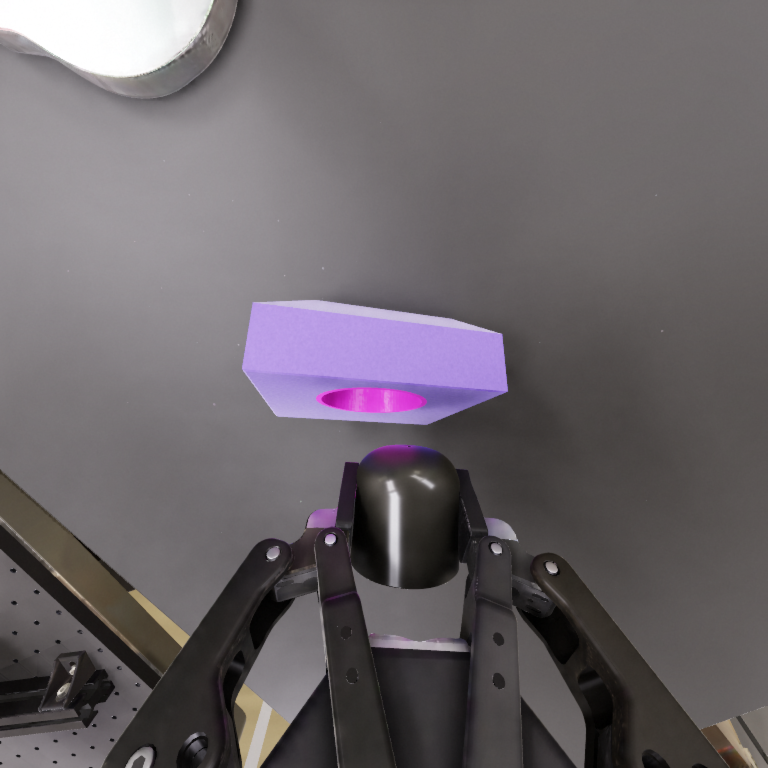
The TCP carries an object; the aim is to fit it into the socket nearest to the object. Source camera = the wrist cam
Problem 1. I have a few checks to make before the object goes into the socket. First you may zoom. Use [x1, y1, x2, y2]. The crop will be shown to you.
[260, 350, 540, 630]
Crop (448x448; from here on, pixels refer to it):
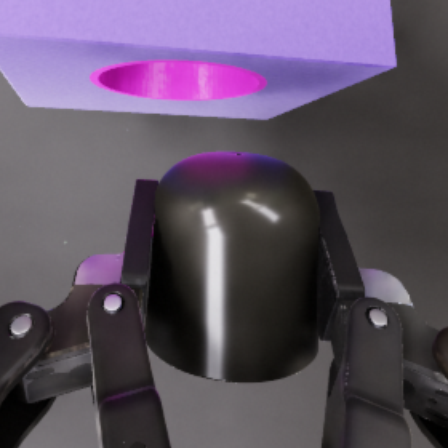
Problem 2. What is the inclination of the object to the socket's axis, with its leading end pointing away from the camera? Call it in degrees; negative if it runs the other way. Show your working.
If it were straight, the object would be seen about 85° from end-on
It's seen about 96° from end-on
Its rear end leans 96 - 85 = 11° away from the camera, so its leading end points toward the camera
Answer: -11
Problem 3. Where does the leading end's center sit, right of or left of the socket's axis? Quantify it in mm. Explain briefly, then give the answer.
Leading end at x=236, y=153, socket at x=178, y=83
Gap along the axis ≈ 22.4 mm
Pushed straight in, it lands at x=236, y=83
Its miss has a component of 57.7 px right
Scale that way ≈ 3.05 px/mm
Offset = 57.7 / 3.05 = 18.9 mm
Answer: 18.9 mm right
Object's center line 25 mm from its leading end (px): x=233, y=236
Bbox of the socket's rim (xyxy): [98, 62, 258, 99]
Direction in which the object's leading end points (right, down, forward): [0.05, -0.99, 0.09]
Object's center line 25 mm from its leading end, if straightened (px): x=236, y=239
